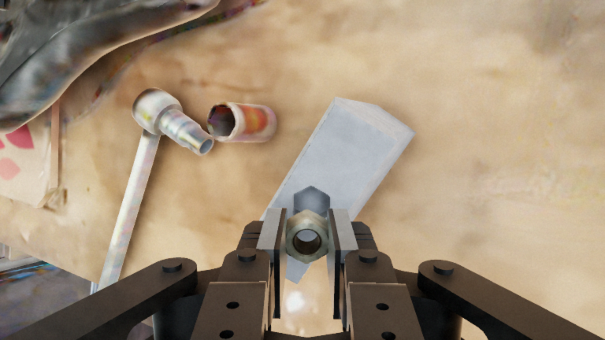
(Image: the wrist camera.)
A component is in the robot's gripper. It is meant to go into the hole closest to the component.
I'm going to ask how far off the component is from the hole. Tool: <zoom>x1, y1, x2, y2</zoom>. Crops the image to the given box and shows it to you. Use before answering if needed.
<zoom>230, 150, 370, 290</zoom>
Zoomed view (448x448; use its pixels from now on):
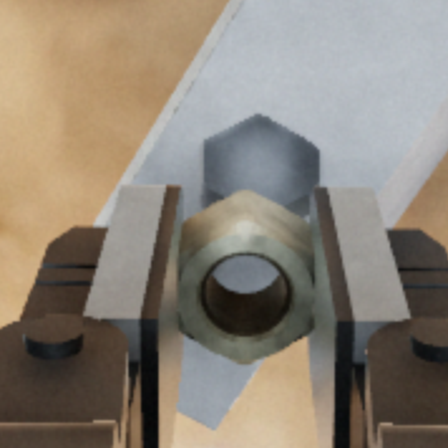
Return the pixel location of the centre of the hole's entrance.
[258, 177]
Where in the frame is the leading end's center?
[245, 256]
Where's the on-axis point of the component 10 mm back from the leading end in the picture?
[245, 293]
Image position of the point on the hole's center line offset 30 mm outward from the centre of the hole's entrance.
[242, 294]
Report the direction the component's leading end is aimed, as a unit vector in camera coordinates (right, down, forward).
[0.01, -0.27, 0.96]
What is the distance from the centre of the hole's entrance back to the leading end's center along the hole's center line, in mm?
24
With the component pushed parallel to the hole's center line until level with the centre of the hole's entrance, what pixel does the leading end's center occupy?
[258, 166]
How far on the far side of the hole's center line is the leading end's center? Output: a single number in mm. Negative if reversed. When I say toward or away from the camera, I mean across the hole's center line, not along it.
-2
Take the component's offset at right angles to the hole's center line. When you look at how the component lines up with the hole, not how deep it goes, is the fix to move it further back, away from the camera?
Yes
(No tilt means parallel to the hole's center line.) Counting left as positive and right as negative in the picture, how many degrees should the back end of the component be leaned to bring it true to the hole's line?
3.4°
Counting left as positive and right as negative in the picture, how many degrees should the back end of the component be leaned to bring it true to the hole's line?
3.4°
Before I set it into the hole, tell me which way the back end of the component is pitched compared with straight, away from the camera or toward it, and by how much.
Toward the camera by 5.5°
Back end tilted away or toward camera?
toward
